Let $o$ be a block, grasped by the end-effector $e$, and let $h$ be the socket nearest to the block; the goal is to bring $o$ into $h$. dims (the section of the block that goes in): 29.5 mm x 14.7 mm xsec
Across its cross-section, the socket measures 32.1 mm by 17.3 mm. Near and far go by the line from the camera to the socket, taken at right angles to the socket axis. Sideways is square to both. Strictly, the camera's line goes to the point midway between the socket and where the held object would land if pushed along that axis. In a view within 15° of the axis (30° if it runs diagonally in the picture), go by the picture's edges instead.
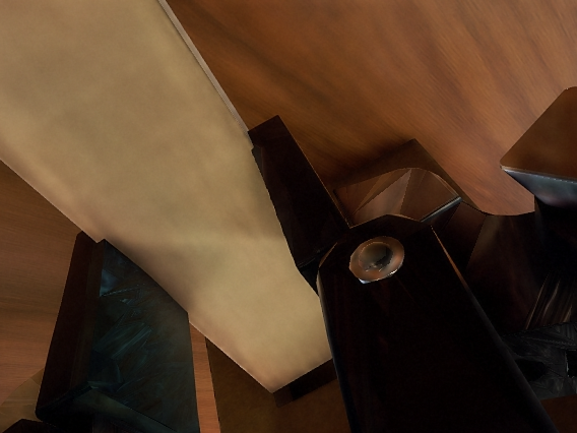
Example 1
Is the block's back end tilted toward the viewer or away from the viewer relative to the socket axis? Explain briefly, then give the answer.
Leading end at (315, 342)
50 mm back along its center line: (194, 203)
If it were straight, that would be at (207, 223)
The difference has a component of 26.5 px away from the viewer
At about 3.45 px/mm, that's 26.5 / 3.45 = 7.7 mm
Its back end leans asin(7.7 / 50) = 9° that way, so its leading end points toward the viewer
=> away
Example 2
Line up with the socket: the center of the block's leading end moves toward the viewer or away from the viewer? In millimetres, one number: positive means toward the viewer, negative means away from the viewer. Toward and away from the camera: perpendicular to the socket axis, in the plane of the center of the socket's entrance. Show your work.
Leading end at (315, 342), socket at (323, 349)
Gap along the axis ≈ 2.3 mm
Pushed straight in, it lands at (318, 345)
Its miss has a component of 6.6 px away from the viewer
Scale that way ≈ 3.39 px/mm
Offset = 6.6 / 3.39 = 1.9 mm
=> 1.9
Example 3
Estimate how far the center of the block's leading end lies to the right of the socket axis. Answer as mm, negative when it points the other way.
-0.4
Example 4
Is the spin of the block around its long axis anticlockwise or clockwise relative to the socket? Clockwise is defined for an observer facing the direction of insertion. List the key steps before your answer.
Across its leading end, its midline runs from (266, 371) to (364, 312)
Matched to the socket, that would run from (265, 369) to (365, 314)
So it's rolled about 3° anticlockwise
=> anticlockwise
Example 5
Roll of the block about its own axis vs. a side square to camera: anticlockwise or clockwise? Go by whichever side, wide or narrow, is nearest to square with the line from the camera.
clockwise
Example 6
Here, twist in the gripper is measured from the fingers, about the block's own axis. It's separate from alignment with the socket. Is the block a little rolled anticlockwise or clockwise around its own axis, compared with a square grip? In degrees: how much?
anticlockwise, 1°
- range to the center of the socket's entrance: 11.1 cm
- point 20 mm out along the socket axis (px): (292, 314)
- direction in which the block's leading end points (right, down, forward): [0.43, 0.65, 0.63]
